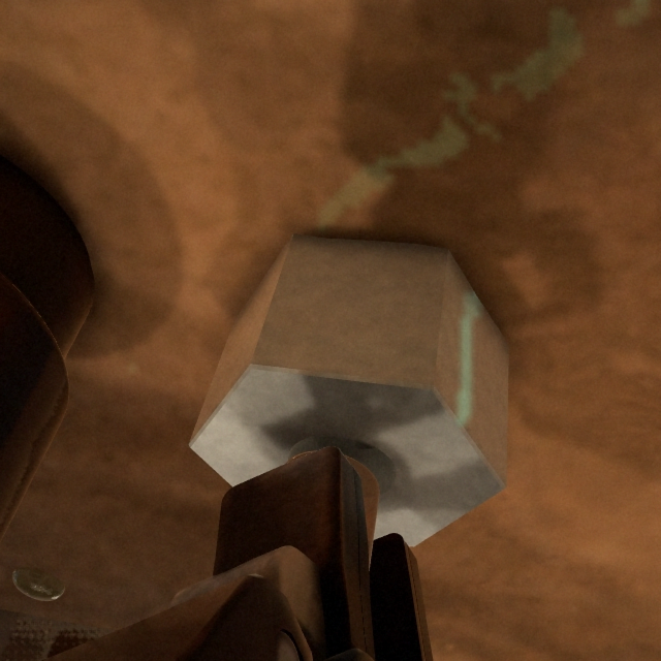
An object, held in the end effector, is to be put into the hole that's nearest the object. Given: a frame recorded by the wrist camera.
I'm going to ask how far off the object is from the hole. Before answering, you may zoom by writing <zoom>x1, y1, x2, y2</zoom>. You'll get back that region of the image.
<zoom>220, 350, 450, 580</zoom>
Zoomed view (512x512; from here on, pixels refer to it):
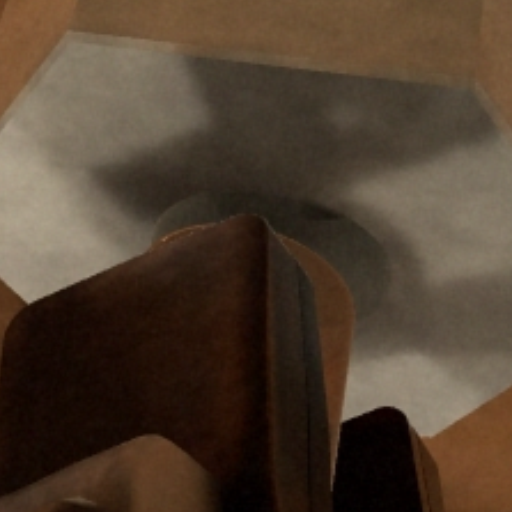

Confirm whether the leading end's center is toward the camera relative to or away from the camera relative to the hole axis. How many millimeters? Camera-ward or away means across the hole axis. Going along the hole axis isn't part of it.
Away, 1.6 mm

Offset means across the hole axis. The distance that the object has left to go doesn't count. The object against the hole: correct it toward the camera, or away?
toward the camera

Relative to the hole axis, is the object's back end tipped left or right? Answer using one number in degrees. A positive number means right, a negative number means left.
-1

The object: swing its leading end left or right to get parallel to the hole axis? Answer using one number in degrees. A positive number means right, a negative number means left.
-1

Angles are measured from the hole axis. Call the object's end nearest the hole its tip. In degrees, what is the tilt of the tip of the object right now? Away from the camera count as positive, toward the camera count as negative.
+6°

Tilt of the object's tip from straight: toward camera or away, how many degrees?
Away, 6°

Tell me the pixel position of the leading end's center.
x=245, y=292

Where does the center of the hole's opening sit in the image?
x=271, y=262

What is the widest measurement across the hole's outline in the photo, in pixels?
247 px

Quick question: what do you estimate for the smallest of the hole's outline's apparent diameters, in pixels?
133 px

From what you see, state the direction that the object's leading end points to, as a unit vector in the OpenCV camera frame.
[0.18, -0.63, 0.75]

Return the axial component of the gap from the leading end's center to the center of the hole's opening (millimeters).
2.3 mm

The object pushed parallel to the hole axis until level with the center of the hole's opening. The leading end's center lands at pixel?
x=250, y=269
